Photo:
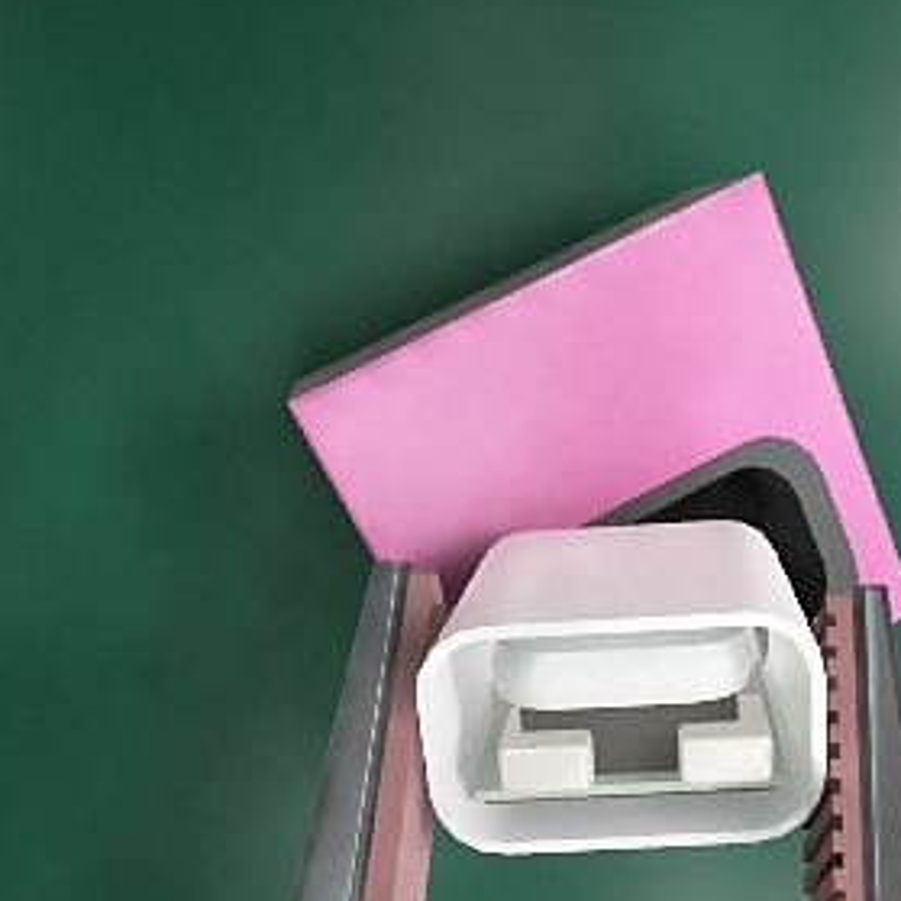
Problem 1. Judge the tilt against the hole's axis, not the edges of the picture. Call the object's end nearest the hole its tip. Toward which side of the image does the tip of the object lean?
Right
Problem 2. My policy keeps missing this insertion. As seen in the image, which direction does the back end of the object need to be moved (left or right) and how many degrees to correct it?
Right, 15 degrees
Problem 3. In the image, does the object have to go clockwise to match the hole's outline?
No.
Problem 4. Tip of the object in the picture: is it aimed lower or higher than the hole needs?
higher
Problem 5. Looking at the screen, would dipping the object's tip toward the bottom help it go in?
Yes
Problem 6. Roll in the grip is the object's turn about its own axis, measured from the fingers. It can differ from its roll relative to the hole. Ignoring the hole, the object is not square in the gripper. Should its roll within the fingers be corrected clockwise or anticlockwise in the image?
Clockwise
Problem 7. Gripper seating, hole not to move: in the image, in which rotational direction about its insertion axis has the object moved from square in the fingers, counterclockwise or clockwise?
Counterclockwise
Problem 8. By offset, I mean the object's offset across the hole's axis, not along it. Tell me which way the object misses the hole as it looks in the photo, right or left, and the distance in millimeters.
Left, 10.6 millimeters
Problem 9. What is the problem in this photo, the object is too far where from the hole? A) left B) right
A
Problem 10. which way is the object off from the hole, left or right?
left
